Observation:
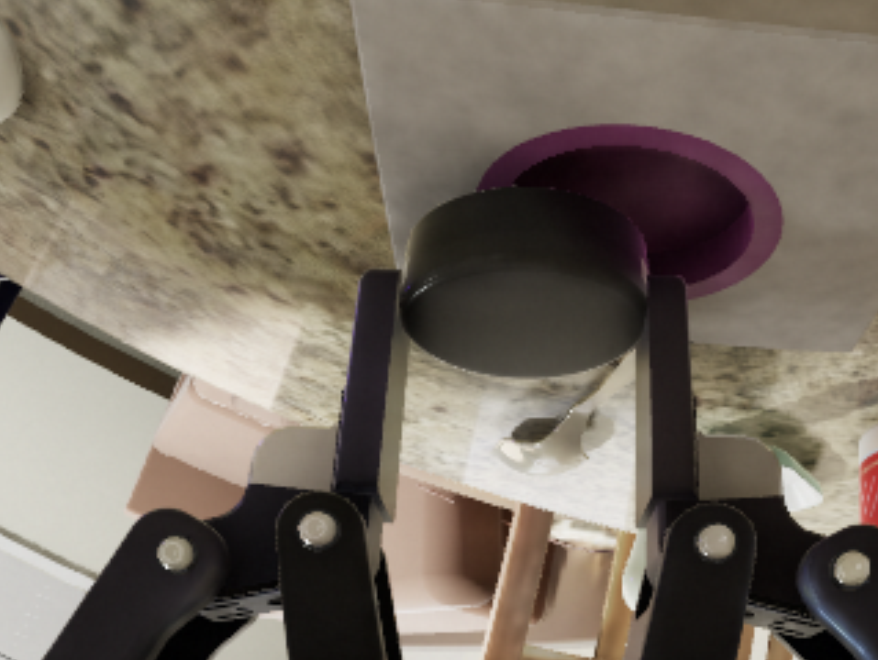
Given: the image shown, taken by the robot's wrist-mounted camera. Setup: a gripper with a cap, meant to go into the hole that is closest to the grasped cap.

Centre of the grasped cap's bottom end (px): (526, 256)
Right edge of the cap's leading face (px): (644, 258)
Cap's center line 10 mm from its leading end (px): (525, 307)
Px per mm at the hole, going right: 6.1
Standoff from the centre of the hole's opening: 4.5 mm
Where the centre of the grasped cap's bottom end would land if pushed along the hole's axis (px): (530, 234)
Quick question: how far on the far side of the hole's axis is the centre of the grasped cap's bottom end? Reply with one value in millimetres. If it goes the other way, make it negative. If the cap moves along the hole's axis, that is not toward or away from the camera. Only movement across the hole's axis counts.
6.5
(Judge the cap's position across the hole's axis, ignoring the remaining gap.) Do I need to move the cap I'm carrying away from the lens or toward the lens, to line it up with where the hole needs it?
I need to move it toward the lens.
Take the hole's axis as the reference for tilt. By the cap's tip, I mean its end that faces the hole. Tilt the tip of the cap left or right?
Right
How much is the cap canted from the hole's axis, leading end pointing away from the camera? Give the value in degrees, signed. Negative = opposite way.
1
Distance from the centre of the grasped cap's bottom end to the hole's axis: 17.0 mm
